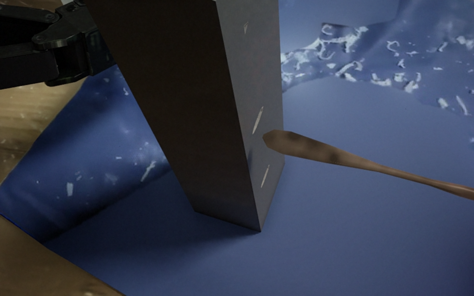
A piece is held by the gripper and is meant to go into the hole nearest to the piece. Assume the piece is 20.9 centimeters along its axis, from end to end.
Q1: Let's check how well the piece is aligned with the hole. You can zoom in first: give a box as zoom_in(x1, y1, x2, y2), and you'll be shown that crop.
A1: zoom_in(190, 40, 360, 210)
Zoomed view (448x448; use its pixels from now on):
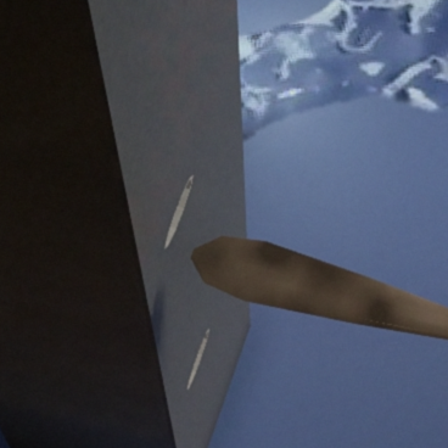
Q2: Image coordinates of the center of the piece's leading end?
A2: (192, 253)
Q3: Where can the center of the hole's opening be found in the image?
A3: (179, 211)
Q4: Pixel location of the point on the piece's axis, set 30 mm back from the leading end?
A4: (407, 312)
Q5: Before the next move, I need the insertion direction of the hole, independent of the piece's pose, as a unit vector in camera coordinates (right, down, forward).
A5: [-0.94, -0.26, 0.24]
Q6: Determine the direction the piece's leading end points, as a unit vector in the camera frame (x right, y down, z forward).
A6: [-0.93, -0.26, 0.25]
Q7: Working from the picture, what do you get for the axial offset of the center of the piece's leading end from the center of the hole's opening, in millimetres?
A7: 4.6 mm
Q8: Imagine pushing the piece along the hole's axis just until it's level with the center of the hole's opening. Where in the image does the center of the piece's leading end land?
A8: (160, 244)
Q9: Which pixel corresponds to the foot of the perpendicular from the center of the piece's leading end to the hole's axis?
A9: (210, 219)
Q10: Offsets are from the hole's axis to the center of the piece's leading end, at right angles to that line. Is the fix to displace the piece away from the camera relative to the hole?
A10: Yes
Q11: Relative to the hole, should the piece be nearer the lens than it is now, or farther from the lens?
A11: Farther
